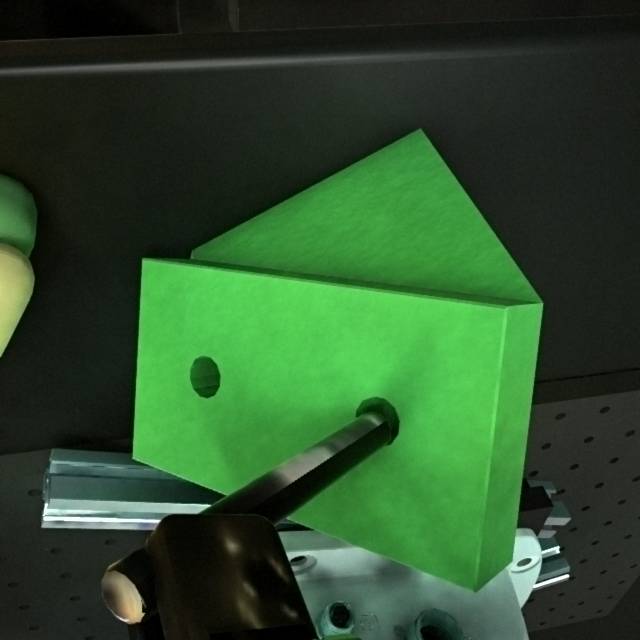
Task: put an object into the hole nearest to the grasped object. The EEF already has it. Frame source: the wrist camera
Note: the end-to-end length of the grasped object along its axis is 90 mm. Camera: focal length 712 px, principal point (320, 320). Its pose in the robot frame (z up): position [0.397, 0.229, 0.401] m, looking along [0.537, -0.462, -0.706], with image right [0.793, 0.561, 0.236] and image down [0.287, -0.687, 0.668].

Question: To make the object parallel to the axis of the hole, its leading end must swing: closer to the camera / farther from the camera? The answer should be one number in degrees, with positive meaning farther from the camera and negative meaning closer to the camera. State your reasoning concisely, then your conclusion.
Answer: If it were straight, the object would be seen about 34° from end-on
It's seen about 31° from end-on
Its back end leans 34 - 31 = 3° closer to the camera, so its leading end points farther from the camera
So: -3

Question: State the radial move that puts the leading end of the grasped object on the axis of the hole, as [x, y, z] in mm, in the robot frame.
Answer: [-0.7, 0.5, -1.3]

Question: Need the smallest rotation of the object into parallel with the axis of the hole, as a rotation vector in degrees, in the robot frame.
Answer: [0, -9, 0]

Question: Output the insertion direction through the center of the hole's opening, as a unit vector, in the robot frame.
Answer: [0.89, 0.00, -0.46]

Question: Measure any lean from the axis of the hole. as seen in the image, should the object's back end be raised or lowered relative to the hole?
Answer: it should be raised.

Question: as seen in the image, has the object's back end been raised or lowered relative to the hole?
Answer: it's been lowered.

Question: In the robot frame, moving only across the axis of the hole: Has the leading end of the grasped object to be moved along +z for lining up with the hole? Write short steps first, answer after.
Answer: Move down in the image ≈ -1.6 mm, along [0.42, -0.40, 0.81]
Move farther from the camera ≈ 0.2 mm, along [-0.18, -0.92, -0.36]
z: -1.6 × 0.81 + 0.2 × -0.36 = -1.4 mm
So: No

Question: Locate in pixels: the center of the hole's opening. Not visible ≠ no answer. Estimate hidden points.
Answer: (376, 422)

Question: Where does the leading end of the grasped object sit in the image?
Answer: (376, 428)

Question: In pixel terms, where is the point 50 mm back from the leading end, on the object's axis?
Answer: (266, 501)

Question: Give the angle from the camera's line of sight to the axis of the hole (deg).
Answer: 34°

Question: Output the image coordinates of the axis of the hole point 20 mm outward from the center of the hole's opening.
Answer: (331, 436)

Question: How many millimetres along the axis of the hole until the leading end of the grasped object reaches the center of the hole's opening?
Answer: 1.2 mm

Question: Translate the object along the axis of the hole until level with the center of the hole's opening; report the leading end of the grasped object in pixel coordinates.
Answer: (379, 427)
